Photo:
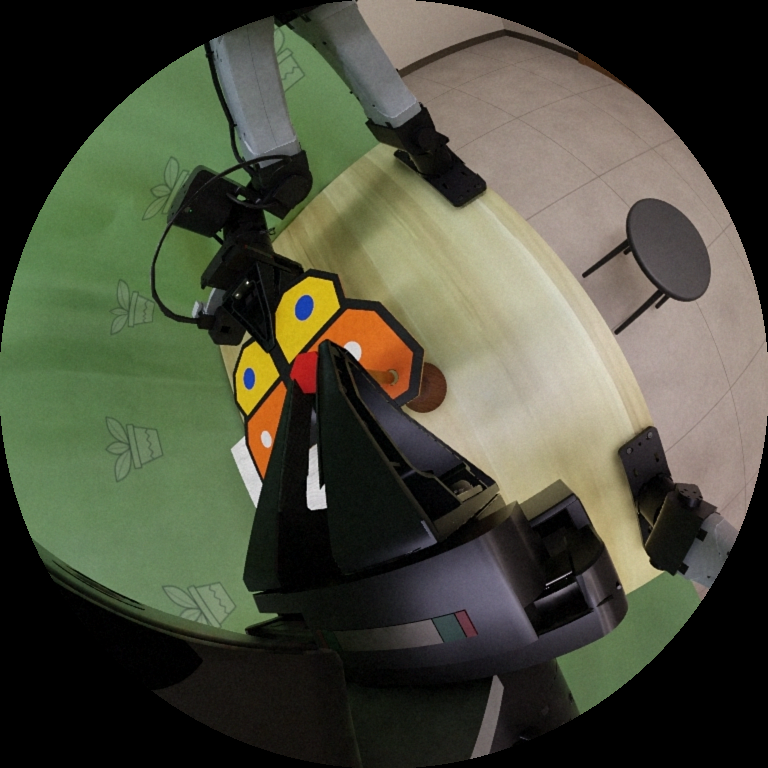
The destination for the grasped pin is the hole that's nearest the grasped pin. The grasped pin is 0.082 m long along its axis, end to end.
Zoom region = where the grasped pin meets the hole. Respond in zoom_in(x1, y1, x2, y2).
zoom_in(320, 320, 420, 420)
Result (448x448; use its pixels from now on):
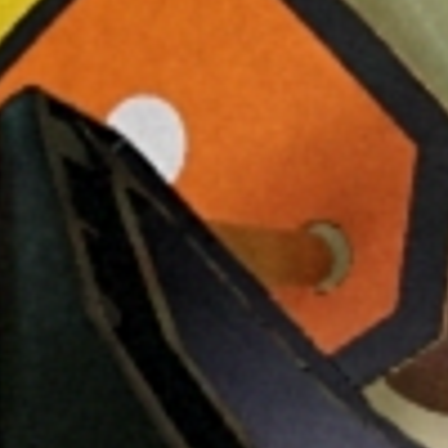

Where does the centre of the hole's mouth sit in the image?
(318, 256)

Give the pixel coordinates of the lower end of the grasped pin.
(311, 260)

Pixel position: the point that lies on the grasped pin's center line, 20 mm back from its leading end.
(253, 256)

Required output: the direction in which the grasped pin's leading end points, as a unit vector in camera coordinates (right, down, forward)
[0.39, 0.00, 0.92]

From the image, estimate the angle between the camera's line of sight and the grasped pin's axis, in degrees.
22°

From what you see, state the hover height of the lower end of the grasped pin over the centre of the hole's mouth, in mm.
1 mm

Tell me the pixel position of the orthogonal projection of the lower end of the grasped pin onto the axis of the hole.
(316, 256)

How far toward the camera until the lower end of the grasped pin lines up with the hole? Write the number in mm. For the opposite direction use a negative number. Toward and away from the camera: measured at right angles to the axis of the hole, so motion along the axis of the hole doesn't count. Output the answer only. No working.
1

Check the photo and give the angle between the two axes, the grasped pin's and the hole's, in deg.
4°
